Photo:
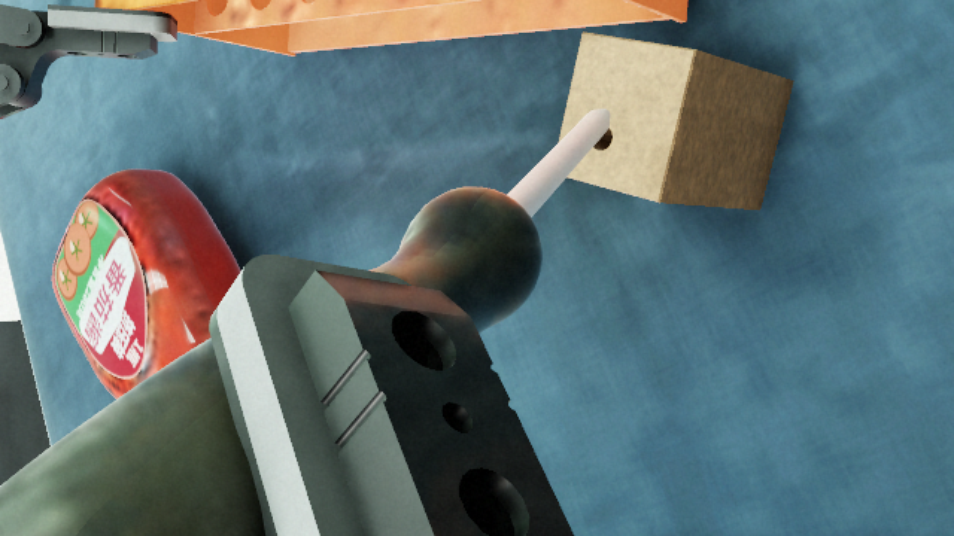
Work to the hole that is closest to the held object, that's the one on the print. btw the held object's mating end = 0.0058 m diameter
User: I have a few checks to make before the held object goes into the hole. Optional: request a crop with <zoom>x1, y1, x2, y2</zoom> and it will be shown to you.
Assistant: <zoom>430, 0, 700, 270</zoom>
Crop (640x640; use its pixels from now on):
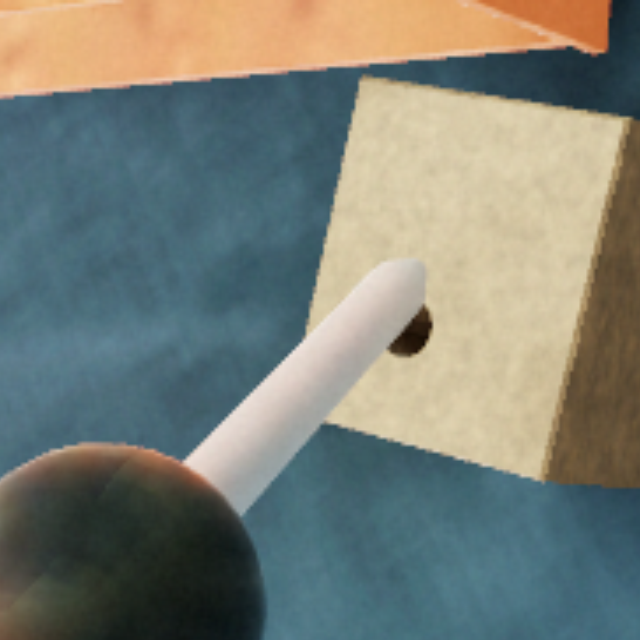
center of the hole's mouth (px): (406, 327)
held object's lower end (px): (413, 271)
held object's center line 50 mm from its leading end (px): (265, 432)
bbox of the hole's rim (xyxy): [380, 296, 432, 357]
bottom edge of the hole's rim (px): (400, 358)
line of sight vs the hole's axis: 34°
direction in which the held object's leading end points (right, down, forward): [0.34, -0.38, 0.86]
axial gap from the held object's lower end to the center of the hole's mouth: 13.3 mm
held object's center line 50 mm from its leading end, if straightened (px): (72, 205)
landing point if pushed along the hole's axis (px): (486, 285)
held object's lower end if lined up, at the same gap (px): (331, 315)
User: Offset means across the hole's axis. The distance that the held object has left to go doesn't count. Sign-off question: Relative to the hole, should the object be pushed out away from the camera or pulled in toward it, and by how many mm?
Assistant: Out away from the camera, 8.6 mm
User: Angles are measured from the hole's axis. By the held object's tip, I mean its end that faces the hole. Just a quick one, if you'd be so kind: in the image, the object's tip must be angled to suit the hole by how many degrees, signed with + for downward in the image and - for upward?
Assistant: +17°
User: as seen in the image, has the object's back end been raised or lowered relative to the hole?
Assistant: it's been lowered.
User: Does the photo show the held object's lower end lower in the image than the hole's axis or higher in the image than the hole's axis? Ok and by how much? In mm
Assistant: higher, 5.5 mm
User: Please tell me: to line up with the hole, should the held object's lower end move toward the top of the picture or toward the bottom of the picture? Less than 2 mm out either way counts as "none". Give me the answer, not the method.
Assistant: down
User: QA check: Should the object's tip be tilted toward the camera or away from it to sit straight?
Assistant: The tip should be tilted 23° toward the camera.
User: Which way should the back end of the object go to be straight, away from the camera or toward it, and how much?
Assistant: Away from the camera, 23 degrees.
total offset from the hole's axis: 10.2 mm
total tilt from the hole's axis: 28°
